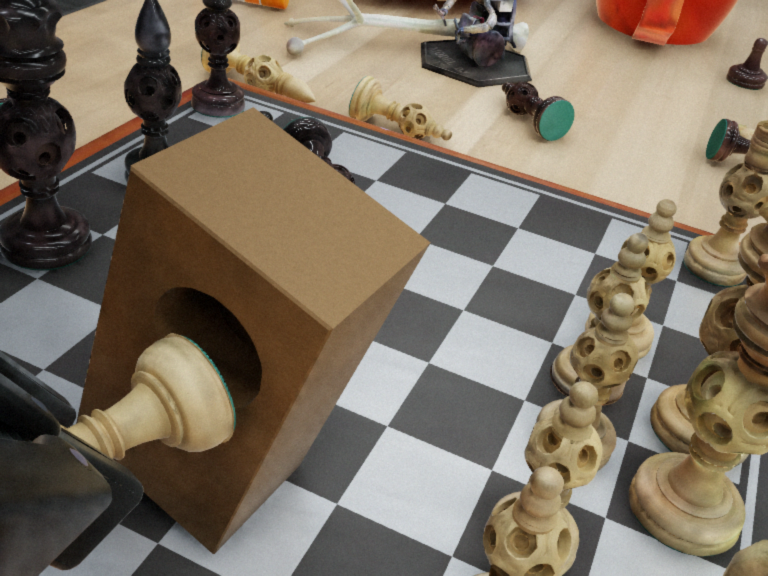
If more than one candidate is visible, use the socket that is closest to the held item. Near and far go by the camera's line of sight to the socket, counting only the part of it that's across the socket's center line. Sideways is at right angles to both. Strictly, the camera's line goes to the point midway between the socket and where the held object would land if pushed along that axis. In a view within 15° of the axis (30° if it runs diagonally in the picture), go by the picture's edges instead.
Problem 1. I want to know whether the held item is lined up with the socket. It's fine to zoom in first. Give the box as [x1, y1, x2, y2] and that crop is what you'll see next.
[0, 160, 310, 470]
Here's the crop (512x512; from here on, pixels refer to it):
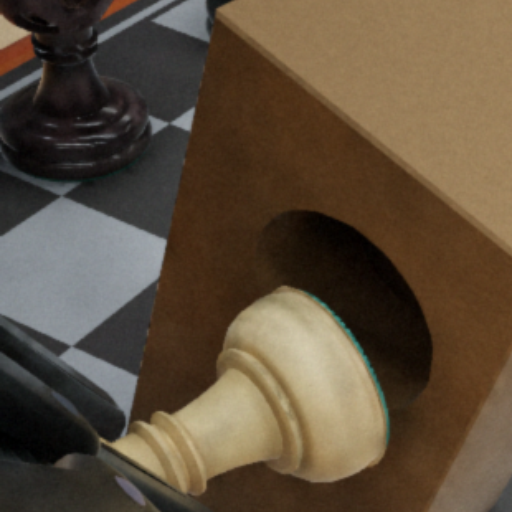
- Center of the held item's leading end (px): (331, 374)
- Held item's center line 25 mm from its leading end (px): (177, 459)
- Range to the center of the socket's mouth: 20.2 cm
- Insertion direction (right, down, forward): [0.52, -0.46, 0.72]
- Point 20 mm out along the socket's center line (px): (241, 389)
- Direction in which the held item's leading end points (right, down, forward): [0.69, -0.38, 0.61]
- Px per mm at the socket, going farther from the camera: 4.0
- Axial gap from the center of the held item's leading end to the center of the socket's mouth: 3.8 mm
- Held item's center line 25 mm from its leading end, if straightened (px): (203, 477)
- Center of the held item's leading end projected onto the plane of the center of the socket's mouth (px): (348, 360)

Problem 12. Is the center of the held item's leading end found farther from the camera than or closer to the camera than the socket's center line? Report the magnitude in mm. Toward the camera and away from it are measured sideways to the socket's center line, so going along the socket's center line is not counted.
Farther, 6.4 mm

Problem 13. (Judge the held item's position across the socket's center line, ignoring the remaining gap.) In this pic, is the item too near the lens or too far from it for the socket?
Too far

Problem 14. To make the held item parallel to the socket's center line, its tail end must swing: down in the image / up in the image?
Down

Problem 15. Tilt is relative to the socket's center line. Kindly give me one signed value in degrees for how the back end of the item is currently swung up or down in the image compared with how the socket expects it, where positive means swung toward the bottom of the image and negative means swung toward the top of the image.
-9.2°

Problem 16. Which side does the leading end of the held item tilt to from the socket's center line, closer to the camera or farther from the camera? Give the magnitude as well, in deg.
Closer, 8.6°

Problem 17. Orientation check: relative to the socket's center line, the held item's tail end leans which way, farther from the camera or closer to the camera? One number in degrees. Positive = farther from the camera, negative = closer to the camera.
+8.6
